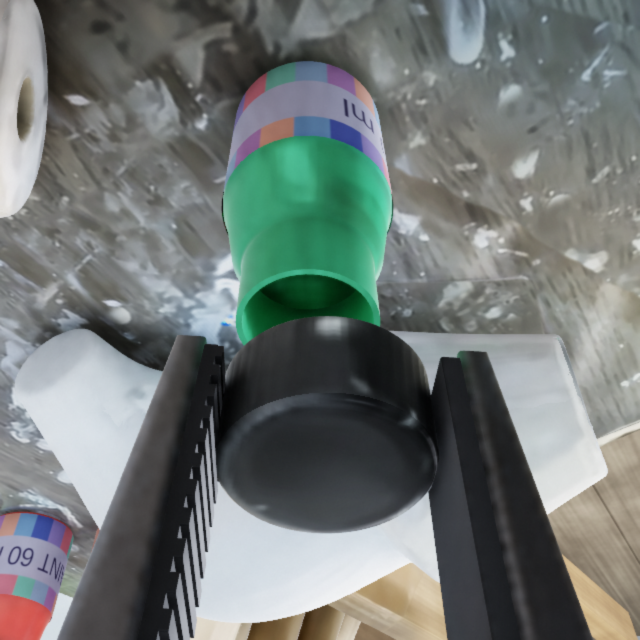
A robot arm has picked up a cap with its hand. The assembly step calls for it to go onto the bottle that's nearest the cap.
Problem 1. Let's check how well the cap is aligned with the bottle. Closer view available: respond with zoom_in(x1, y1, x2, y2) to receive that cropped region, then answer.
zoom_in(170, 190, 530, 550)
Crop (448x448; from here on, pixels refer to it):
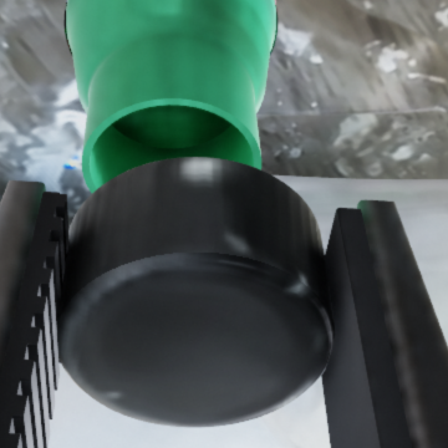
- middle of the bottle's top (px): (171, 168)
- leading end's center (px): (194, 252)
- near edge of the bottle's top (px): (169, 97)
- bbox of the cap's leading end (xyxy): [67, 155, 320, 331]
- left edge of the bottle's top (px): (80, 169)
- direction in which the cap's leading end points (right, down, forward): [0.00, -0.65, 0.76]
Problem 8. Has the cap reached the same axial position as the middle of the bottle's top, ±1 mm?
no
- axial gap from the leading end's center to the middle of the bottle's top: 17 mm
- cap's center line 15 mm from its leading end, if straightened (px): (196, 343)
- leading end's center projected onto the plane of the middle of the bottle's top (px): (191, 167)
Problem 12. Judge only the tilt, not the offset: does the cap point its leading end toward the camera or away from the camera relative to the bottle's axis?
away
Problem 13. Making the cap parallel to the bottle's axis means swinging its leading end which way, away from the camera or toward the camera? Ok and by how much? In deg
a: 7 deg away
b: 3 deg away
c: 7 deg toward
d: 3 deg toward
d
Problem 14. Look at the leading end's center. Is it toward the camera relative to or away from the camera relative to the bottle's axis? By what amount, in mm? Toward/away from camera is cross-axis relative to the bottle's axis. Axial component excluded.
0 mm
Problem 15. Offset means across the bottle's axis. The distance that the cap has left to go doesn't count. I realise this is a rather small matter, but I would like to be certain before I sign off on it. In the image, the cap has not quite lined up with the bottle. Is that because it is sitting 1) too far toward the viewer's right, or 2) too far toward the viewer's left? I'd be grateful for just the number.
1
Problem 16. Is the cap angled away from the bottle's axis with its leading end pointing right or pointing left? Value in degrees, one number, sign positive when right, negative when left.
1
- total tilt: 3 deg
